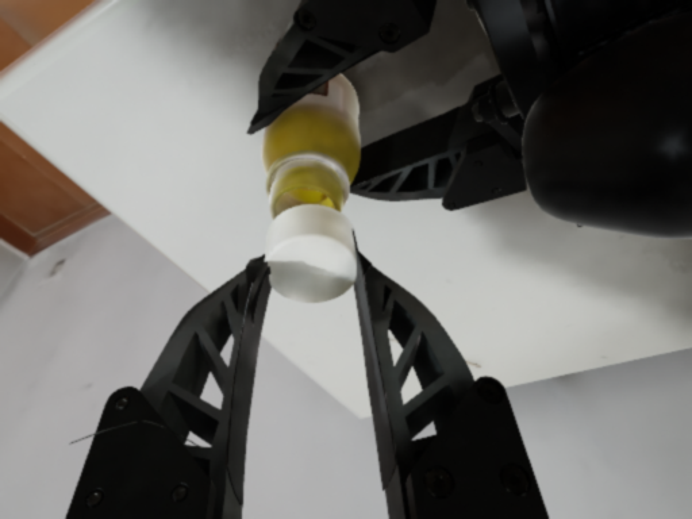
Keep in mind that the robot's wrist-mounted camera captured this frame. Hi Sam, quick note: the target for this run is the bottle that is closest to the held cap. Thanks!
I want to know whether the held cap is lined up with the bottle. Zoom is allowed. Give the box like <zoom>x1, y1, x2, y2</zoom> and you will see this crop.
<zoom>250, 150, 390, 290</zoom>
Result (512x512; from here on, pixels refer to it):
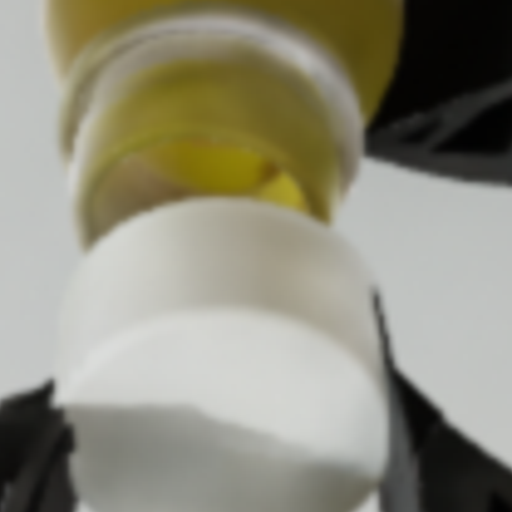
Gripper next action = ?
Swing the held cap's rear end 3° left and 5° to the far side, pivoting on its leading end. Shift the held cap 2.5 mm left and 2.7 mm to the near side. Then slide it straight on.
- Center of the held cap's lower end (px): [225, 327]
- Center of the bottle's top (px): [207, 238]
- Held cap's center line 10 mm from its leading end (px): [225, 397]
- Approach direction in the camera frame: [0.00, -0.73, 0.68]
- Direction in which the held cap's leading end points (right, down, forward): [-0.06, -0.68, 0.73]
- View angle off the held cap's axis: 40°
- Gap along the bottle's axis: 9.7 mm
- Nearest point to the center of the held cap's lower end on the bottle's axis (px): [201, 305]
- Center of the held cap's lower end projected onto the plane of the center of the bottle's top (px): [230, 260]
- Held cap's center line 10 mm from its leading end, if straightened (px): [219, 403]
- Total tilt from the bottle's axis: 5°
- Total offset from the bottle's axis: 3.7 mm
